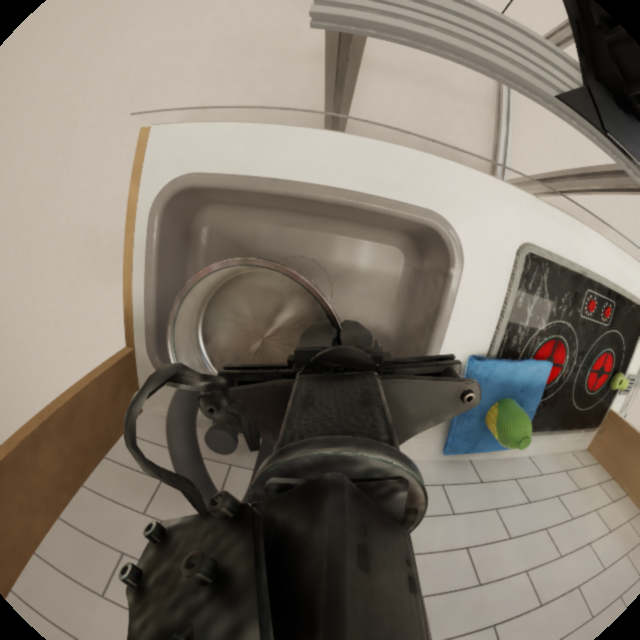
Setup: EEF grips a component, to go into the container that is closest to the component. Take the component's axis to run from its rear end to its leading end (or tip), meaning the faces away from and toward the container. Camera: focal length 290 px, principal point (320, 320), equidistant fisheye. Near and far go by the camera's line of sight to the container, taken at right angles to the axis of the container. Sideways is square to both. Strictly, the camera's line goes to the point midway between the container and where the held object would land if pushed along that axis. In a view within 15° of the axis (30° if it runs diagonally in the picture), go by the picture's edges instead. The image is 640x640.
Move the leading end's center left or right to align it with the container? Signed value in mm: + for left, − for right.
-7.8
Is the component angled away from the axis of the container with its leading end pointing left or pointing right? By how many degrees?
5° right
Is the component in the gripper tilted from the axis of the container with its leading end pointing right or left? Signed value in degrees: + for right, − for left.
5
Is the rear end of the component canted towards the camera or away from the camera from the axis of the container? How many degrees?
1° towards
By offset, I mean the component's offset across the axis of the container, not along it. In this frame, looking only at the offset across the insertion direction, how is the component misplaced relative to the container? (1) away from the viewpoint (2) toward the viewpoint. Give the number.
1
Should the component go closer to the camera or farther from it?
Closer
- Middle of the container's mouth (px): (290, 309)
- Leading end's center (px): (263, 338)
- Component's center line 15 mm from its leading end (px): (256, 346)
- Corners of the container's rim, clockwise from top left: (160, 183), (463, 231), (407, 420), (154, 375)
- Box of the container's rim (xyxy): [154, 183, 463, 420]
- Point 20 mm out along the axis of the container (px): (286, 318)
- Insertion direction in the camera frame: [0.01, -0.30, 0.95]
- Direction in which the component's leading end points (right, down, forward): [0.08, -0.26, 0.96]
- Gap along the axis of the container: 43.0 mm
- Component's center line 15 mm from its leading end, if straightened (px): (257, 348)
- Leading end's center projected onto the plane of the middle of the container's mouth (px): (274, 316)
